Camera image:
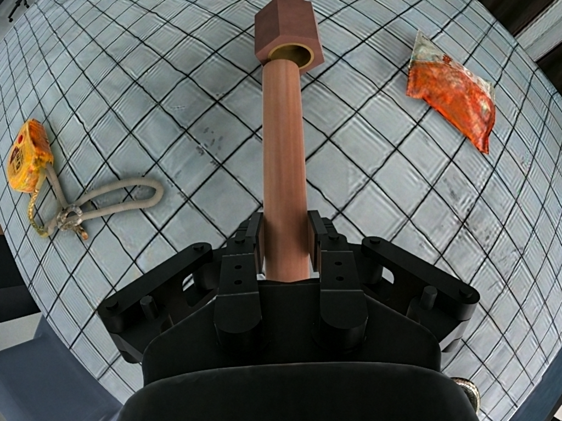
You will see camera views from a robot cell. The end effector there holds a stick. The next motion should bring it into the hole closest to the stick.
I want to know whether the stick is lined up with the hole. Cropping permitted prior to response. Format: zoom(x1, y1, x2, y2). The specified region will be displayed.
zoom(170, 0, 380, 210)
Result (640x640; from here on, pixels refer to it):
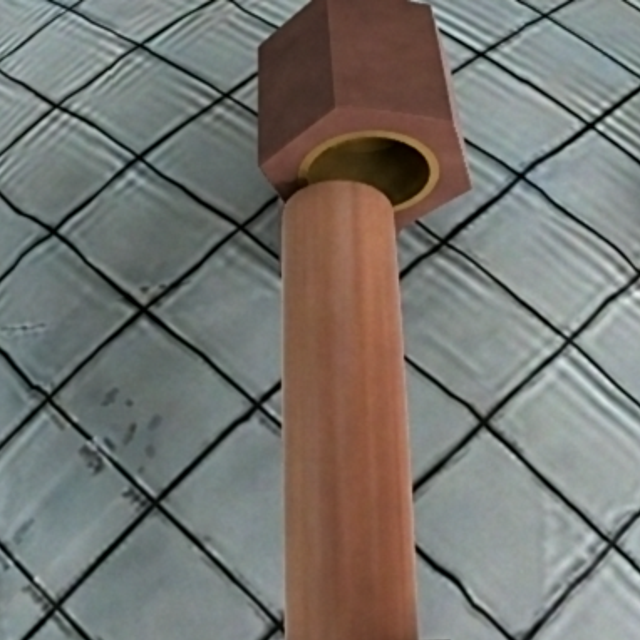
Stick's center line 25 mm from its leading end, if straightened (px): (343, 298)
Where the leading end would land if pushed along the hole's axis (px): (336, 195)
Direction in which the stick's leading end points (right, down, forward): [-0.03, -0.99, 0.12]
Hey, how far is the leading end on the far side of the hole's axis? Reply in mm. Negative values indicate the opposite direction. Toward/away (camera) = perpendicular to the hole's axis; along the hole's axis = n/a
7.0
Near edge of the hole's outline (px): (366, 136)
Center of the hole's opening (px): (368, 175)
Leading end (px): (337, 211)
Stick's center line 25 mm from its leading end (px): (340, 296)
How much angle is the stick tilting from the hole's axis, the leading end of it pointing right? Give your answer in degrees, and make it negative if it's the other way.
1.3
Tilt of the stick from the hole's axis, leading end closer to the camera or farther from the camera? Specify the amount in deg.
1.8° farther
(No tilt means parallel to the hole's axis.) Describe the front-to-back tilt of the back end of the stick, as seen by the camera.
Leaning toward the camera
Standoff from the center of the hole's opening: 5.0 mm
